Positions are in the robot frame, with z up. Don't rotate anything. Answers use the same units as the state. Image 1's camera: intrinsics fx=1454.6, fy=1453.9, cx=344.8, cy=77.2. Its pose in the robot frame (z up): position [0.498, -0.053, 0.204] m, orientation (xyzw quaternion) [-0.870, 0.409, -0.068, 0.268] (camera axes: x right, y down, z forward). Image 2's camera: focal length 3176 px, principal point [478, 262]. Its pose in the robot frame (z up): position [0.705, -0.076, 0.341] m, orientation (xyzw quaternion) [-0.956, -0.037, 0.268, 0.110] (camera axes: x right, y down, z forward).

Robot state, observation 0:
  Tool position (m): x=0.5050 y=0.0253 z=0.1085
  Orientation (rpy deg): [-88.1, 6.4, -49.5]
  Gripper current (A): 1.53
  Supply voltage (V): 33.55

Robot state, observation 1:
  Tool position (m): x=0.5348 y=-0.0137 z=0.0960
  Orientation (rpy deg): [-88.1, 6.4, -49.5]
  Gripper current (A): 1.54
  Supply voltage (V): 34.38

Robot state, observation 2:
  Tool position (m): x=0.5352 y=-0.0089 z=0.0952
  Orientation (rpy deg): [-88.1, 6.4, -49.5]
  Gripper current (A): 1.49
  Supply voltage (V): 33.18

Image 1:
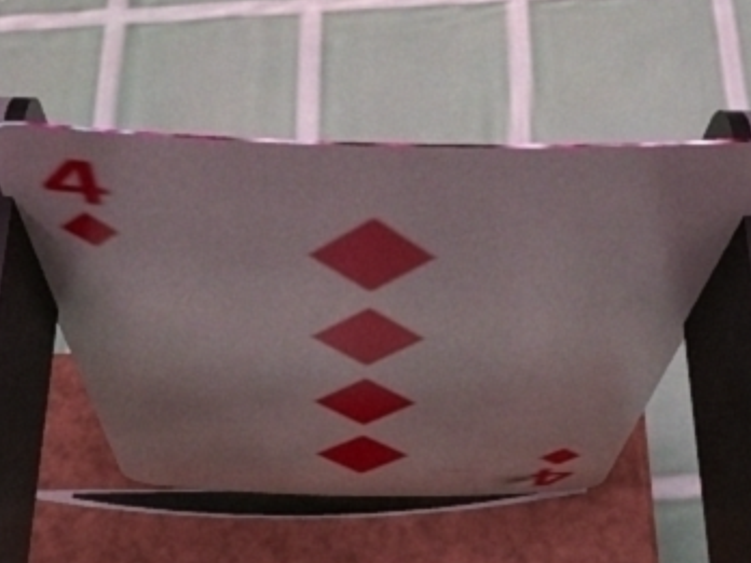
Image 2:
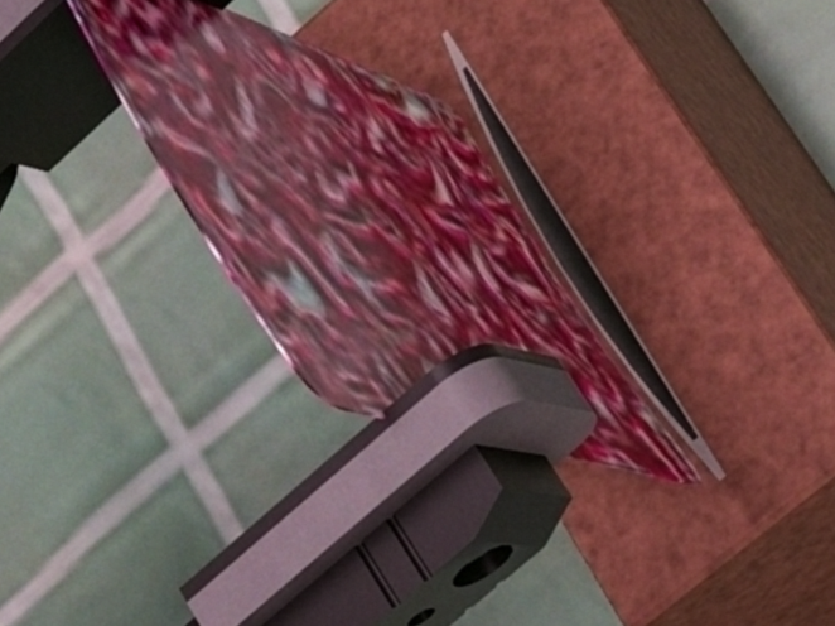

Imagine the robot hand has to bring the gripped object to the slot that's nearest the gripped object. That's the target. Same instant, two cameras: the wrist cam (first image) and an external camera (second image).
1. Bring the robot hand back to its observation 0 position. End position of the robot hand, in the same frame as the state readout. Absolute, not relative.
x=0.5050 y=0.0253 z=0.1085

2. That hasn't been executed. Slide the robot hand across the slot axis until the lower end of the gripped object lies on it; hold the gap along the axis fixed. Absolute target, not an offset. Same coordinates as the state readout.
x=0.5301 y=-0.0025 z=0.0952
